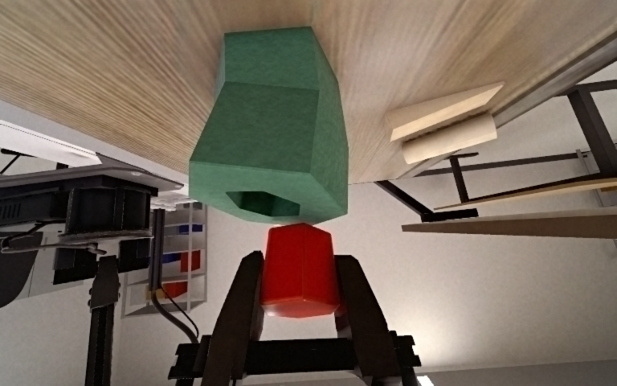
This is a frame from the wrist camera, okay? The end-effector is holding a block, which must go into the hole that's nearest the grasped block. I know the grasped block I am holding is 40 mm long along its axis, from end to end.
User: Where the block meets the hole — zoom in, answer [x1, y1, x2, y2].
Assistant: [170, 130, 400, 360]
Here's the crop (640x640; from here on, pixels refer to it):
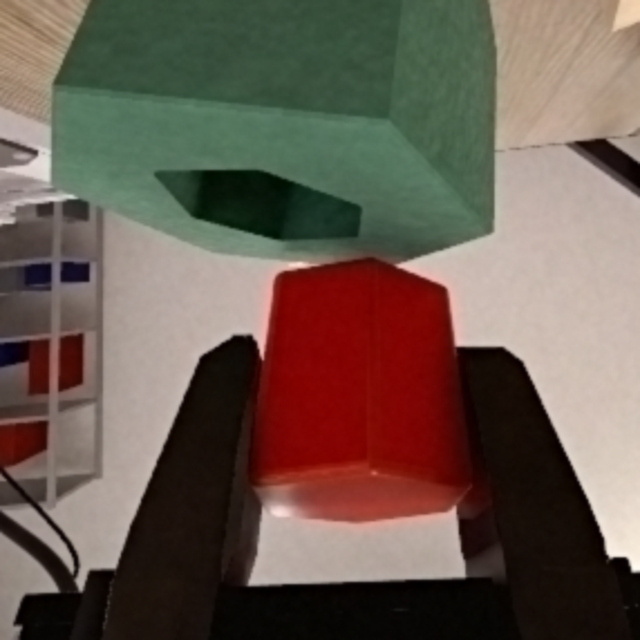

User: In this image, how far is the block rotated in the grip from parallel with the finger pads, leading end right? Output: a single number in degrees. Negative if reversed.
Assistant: 0

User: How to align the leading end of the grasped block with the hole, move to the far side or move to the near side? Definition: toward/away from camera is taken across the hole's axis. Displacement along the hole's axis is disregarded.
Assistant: near side

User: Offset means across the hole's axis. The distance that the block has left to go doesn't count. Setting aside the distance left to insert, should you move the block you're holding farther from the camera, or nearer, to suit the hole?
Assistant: Nearer

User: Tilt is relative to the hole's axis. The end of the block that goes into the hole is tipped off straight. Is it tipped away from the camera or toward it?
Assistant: away

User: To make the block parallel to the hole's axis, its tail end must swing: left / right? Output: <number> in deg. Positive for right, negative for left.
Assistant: -4

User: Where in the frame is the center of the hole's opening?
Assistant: x=269, y=211

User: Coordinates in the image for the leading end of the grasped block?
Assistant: x=363, y=303

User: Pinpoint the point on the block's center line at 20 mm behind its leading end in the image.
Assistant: x=363, y=389

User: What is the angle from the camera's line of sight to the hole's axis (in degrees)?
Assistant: 71

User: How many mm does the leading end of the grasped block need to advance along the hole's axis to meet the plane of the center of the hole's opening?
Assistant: 12.8 mm

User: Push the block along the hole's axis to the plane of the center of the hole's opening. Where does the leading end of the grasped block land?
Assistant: x=369, y=250

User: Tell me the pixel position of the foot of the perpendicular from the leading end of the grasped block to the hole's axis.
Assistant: x=256, y=270
